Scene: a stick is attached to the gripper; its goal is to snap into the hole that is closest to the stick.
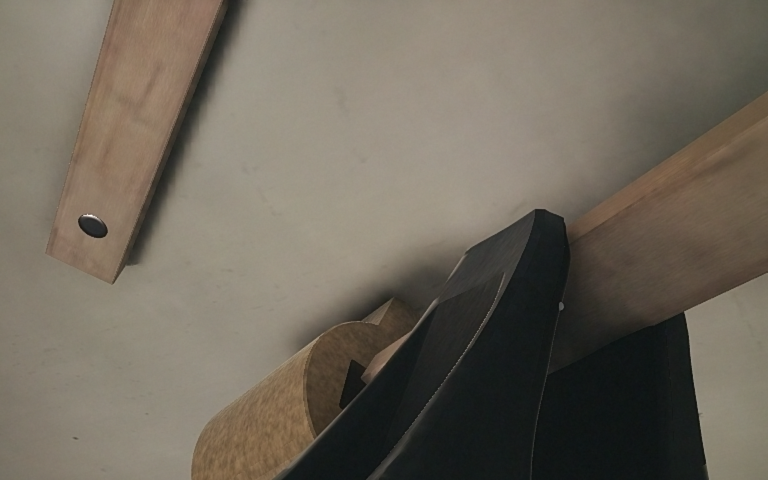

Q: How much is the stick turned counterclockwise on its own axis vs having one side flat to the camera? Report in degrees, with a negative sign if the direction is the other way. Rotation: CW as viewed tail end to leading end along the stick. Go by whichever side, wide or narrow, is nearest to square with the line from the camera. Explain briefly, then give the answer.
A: Across its leading end, its midline runs from [367, 366] to [429, 421]
Square to the camera, that would run from [378, 356] to [419, 431]
So it's rolled about 24° counterclockwise
Answer: 24
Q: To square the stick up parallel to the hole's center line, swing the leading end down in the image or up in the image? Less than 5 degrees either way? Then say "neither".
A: neither
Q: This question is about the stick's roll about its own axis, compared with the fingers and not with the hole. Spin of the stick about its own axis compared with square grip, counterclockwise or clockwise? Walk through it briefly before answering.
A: Across its leading end, its midline runs from [367, 366] to [429, 421]
Square in the fingers, that would run from [363, 373] to [432, 413]
So it's rolled about 13° clockwise
Answer: Clockwise
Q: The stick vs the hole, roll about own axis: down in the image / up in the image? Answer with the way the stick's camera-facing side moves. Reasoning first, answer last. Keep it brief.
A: Across its leading end, its midline runs from [367, 366] to [429, 421]
Matched to the hole, that would run from [363, 374] to [432, 413]
So it's rolled about 13° up in the image
Answer: Up
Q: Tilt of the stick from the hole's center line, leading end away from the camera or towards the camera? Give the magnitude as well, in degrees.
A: Away, 12 degrees
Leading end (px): [398, 393]
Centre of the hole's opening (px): [387, 410]
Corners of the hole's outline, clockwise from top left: [351, 358], [431, 412], [423, 462], [338, 407]
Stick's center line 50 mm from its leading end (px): [561, 301]
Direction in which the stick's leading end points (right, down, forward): [-0.50, 0.45, 0.74]
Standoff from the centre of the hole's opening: 4.6 mm
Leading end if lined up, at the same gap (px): [401, 401]
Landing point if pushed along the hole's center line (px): [384, 402]
